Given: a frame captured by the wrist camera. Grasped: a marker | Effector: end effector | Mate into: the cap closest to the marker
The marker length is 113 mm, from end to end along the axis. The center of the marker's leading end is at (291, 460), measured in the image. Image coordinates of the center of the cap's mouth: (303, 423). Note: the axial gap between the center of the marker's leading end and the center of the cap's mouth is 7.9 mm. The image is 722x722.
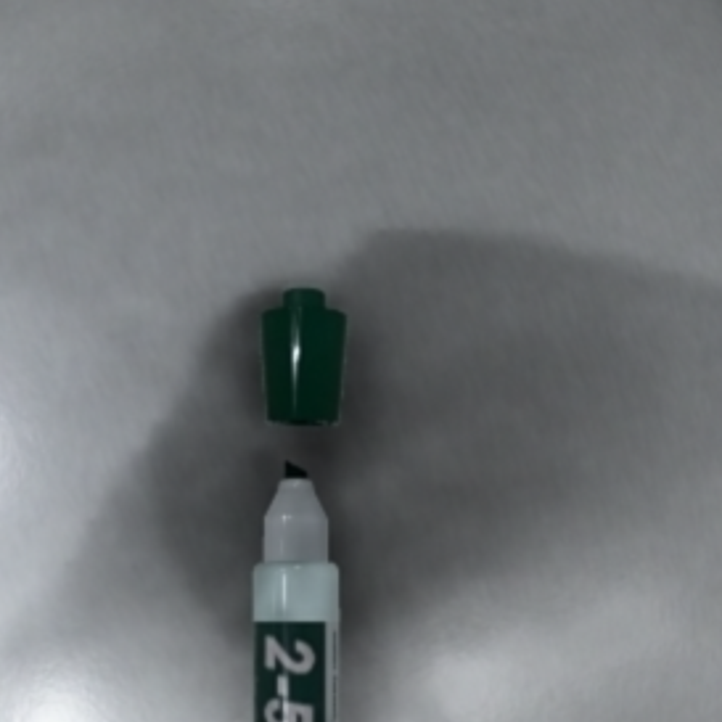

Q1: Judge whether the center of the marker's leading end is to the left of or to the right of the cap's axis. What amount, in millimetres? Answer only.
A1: Left, 2.3 mm
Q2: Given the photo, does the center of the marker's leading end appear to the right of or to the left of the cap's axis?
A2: Left
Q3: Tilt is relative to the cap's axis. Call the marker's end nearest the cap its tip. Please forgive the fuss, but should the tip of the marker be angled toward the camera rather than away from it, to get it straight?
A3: Yes
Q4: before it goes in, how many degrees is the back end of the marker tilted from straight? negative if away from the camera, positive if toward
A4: +14°
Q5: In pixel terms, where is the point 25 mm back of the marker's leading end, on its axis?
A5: (291, 580)
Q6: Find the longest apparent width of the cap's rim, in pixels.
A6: 65 px
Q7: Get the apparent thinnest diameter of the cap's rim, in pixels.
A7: 3 px
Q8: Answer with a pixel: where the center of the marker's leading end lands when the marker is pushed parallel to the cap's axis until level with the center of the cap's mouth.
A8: (291, 423)
